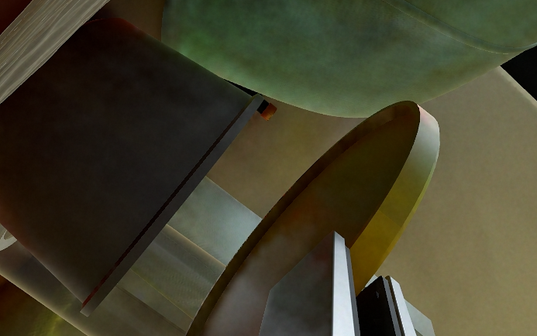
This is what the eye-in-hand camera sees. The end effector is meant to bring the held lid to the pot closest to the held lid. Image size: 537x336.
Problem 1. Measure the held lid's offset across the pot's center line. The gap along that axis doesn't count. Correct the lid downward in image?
Yes

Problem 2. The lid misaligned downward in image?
No

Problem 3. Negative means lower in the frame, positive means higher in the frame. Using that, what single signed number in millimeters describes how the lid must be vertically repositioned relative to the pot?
-12 mm
